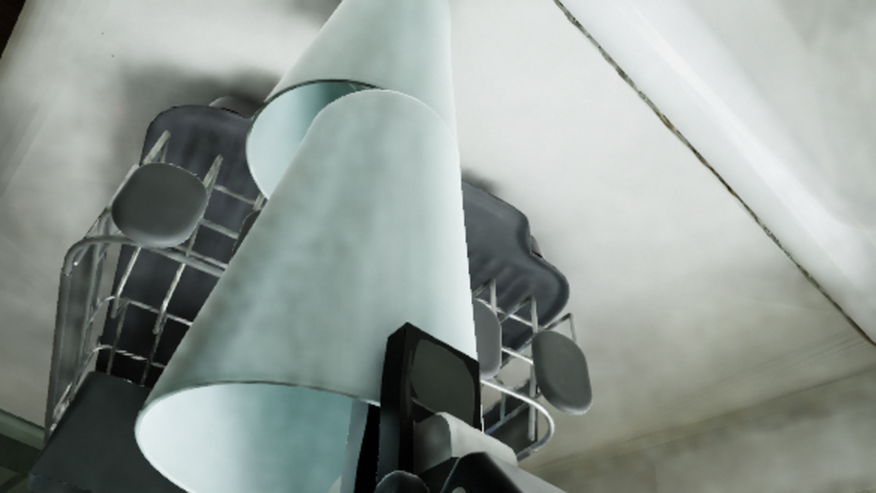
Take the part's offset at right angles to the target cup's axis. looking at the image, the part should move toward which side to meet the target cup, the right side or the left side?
the left side

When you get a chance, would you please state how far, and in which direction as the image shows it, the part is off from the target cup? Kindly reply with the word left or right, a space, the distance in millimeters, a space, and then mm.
right 9.8 mm

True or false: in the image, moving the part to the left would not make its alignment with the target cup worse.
True

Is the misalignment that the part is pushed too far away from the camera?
No

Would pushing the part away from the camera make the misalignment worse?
No
